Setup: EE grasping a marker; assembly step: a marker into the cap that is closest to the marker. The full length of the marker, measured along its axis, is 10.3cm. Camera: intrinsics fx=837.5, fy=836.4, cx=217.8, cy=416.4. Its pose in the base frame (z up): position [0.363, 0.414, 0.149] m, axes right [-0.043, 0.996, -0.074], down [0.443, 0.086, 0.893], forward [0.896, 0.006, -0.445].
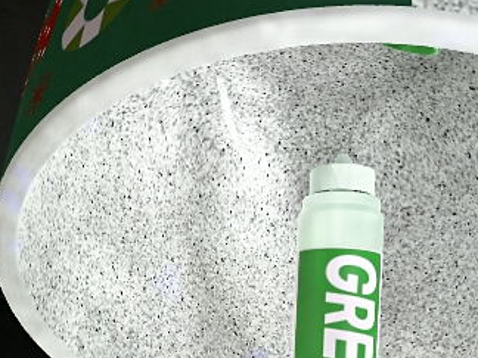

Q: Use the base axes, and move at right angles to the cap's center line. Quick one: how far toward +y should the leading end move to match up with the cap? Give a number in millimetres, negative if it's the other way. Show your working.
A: Move to the right ≈ 4.4 mm, along [0.03, 0.98, 0.22]
Move away from the viewer ≈ -1.1 mm, along [0.75, 0.12, -0.65]
y: 4.4 × 0.98 + -1.1 × 0.12 = 4.2 mm
So: 4.2
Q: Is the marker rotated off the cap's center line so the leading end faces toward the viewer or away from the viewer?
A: away
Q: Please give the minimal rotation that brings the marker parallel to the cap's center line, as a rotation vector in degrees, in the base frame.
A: [11, 14, -7]
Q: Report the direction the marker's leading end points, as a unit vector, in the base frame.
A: [-0.47, -0.04, -0.88]
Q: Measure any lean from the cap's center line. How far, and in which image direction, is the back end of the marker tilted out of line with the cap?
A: 14° to the right
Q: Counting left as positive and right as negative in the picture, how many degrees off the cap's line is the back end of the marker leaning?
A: -14°
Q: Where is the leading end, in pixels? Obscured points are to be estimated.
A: (343,154)
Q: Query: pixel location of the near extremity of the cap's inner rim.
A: (403,35)
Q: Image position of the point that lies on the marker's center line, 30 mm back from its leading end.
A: (336,298)
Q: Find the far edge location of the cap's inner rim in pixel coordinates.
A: (397,49)
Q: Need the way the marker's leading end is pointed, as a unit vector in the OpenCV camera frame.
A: [0.04, -1.00, -0.03]
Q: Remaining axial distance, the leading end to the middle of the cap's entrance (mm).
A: 23.2 mm
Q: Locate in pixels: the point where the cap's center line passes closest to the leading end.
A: (363,160)
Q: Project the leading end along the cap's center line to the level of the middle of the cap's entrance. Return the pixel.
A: (378,38)
